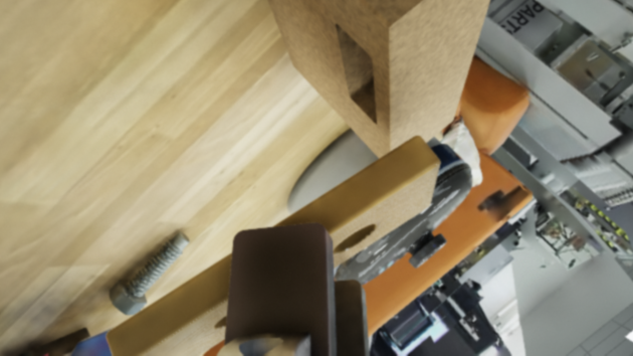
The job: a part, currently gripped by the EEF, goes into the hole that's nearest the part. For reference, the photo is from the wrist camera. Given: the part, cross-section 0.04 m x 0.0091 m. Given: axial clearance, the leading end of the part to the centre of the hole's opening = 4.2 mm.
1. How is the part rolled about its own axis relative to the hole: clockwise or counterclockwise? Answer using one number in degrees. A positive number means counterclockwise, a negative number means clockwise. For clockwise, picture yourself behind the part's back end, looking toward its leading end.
2
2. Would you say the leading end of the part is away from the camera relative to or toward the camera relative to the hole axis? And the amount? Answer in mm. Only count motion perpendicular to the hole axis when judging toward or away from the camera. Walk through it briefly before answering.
Leading end at (426, 173), hole at (358, 80)
Gap along the axis ≈ 4.2 mm
Pushed straight in, it lands at (438, 163)
Its miss has a component of 7.0 px toward the camera
Scale that way ≈ 0.93 px/mm
Offset = 7.0 / 0.93 = 7.5 mm
=> Toward, 7.5 mm
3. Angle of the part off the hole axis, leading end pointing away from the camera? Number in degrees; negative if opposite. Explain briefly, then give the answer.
If it were straight, the part would be seen about 76° from end-on
It's seen about 77° from end-on
Its back end leans 77 - 76 = 1° away from the camera, so its leading end points toward the camera
=> -1
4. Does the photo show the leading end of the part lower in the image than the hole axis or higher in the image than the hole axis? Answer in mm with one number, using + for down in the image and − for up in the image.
32.4
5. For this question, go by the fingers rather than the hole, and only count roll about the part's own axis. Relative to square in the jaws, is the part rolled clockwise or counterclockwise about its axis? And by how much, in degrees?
Clockwise, 12 degrees
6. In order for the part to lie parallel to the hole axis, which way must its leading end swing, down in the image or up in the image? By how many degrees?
Up, 7 degrees
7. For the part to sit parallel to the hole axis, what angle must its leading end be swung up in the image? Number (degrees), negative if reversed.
7
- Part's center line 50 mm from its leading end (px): (271, 273)
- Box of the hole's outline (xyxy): [335, 21, 377, 125]
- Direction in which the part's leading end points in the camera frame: [0.85, -0.53, 0.05]
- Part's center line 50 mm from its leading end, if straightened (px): (283, 291)
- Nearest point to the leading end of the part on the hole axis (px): (347, 89)
